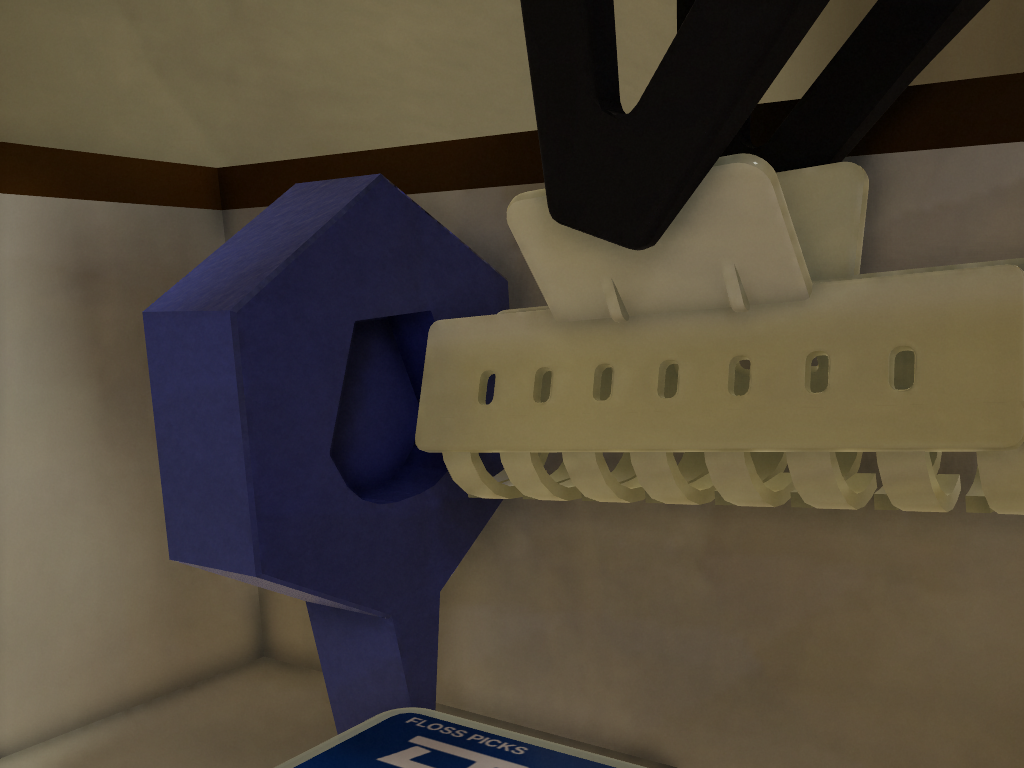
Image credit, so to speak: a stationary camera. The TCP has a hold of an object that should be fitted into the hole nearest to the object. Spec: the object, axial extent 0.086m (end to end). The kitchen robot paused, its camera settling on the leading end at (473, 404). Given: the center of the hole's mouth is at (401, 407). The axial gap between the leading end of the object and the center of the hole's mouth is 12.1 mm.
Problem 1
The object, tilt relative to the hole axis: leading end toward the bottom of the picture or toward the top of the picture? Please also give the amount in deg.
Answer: 4 degrees down
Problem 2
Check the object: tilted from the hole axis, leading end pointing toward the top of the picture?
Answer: No
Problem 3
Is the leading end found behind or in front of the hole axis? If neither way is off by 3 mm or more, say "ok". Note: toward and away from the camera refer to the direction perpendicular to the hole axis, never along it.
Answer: Behind
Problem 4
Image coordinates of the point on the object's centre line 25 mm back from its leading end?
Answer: (602, 399)
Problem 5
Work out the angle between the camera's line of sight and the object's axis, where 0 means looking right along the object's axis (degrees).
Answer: 52
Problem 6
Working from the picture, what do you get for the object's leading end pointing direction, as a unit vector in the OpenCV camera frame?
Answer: [-0.81, 0.04, 0.58]
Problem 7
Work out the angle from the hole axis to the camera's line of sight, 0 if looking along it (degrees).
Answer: 49
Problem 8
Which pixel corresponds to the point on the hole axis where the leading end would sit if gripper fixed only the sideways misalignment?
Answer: (457, 410)
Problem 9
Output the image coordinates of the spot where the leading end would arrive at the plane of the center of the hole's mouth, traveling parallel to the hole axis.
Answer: (418, 401)
